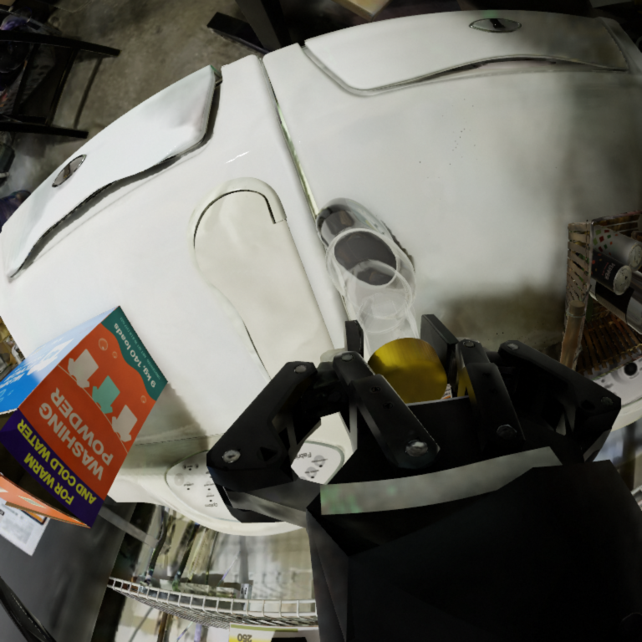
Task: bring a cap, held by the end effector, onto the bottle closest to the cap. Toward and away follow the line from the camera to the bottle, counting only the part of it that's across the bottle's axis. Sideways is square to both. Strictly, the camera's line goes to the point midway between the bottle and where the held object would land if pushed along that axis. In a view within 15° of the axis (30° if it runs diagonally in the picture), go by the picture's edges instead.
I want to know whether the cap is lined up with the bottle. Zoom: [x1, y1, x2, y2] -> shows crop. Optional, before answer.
[310, 290, 460, 440]
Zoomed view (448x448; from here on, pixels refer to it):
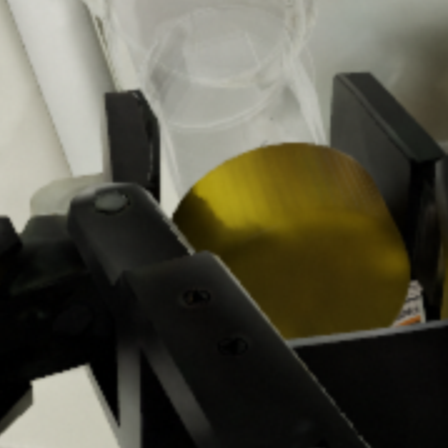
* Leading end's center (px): (274, 234)
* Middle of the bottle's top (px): (243, 143)
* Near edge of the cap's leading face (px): (247, 148)
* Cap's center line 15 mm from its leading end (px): (297, 300)
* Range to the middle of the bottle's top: 15.9 cm
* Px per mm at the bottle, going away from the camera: 5.0
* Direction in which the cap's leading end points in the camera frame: [-0.02, -0.51, 0.86]
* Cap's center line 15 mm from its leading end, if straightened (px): (294, 298)
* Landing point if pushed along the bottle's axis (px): (254, 172)

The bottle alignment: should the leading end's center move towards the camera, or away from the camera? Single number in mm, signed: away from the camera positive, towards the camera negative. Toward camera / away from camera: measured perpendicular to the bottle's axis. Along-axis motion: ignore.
-6.3

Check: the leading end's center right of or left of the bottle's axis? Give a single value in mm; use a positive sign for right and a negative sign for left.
0.3

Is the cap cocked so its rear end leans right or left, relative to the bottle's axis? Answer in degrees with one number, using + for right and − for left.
1
